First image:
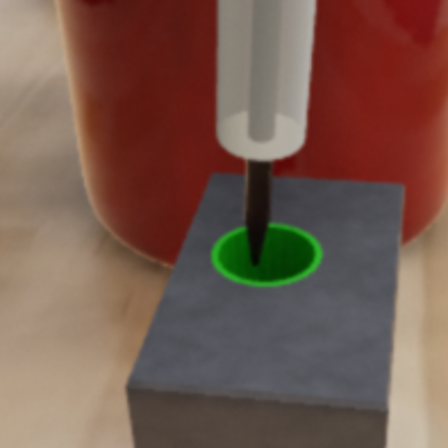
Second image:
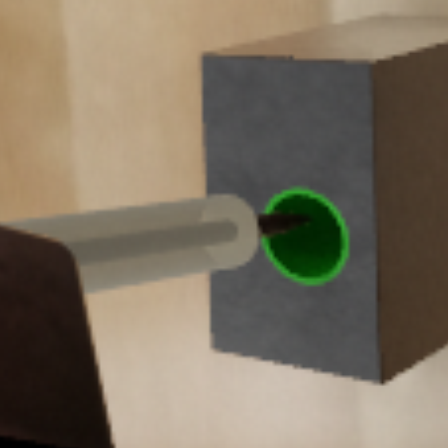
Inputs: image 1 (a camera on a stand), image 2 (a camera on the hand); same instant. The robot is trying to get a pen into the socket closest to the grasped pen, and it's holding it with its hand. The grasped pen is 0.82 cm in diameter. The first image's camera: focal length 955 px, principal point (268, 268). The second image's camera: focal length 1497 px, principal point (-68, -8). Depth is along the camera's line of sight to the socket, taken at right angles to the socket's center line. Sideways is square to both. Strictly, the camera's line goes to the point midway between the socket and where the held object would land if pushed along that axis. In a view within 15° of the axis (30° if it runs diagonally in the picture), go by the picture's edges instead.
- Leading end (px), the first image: (255, 263)
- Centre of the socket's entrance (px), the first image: (266, 253)
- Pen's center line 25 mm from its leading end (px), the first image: (265, 47)
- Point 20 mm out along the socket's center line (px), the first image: (262, 77)
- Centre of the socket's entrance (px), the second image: (304, 236)
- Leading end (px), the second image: (309, 218)
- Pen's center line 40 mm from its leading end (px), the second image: (87, 251)
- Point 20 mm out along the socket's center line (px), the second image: (214, 274)
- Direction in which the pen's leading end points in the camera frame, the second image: [0.74, 0.02, 0.68]
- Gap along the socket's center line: 0 mm
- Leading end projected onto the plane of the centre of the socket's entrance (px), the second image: (309, 218)
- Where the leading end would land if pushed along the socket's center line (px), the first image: (255, 265)
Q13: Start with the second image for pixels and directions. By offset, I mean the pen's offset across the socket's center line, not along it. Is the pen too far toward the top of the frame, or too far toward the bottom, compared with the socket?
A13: Too far toward the top
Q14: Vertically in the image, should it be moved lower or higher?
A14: Lower
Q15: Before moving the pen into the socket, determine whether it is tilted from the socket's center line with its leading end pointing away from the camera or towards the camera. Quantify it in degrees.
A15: Towards, 2°
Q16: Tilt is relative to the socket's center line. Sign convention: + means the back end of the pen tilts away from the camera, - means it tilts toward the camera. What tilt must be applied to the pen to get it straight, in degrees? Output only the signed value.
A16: -2
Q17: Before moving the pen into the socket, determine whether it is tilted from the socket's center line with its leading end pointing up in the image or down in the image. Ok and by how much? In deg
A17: Down, 8°
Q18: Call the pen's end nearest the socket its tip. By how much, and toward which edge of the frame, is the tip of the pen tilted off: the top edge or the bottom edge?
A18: 8° toward the bottom edge
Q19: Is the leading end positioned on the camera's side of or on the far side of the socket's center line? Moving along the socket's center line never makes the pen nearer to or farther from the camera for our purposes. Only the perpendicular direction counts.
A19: Camera's side
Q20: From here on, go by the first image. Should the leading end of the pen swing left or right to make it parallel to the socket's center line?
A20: Right
